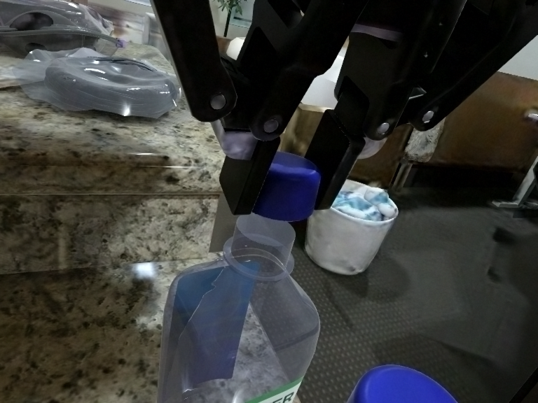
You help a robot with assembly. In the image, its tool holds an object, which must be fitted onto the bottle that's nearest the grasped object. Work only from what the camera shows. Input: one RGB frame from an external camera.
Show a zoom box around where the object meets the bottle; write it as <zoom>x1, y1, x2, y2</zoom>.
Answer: <zoom>200, 130, 350, 280</zoom>
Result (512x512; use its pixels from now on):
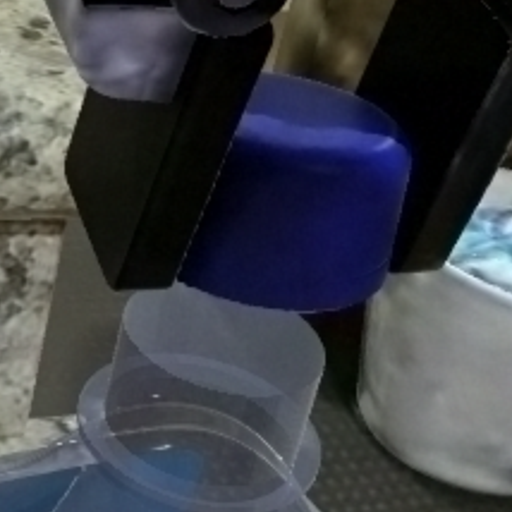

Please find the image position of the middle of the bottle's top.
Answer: (225, 333)

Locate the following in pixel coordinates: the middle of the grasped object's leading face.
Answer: (260, 250)

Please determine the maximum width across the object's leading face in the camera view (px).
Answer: 257 px

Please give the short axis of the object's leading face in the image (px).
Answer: 111 px

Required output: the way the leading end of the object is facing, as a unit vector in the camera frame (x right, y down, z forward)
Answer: [-0.17, 0.88, 0.43]

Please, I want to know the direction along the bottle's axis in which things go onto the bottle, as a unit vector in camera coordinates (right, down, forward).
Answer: [-0.23, 0.85, 0.47]

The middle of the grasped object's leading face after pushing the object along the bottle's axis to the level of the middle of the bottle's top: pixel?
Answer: (238, 330)

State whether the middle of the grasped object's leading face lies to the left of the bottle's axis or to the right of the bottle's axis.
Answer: right

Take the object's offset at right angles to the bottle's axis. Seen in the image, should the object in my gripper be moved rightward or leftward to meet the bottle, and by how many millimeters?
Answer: Leftward, 1.4 mm

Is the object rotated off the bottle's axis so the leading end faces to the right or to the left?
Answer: right

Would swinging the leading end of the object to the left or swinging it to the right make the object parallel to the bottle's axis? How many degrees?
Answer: left, 3.5°

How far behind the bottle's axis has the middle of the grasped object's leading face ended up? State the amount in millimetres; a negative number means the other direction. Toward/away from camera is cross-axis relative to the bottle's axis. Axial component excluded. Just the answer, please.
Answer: +1.5

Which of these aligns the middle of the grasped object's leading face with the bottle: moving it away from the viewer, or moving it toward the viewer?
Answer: toward

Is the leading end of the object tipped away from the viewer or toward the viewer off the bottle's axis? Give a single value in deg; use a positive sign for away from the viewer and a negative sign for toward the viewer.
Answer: -2.0

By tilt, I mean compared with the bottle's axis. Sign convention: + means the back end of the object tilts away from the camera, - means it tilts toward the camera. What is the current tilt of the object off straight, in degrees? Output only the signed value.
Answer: +2.0
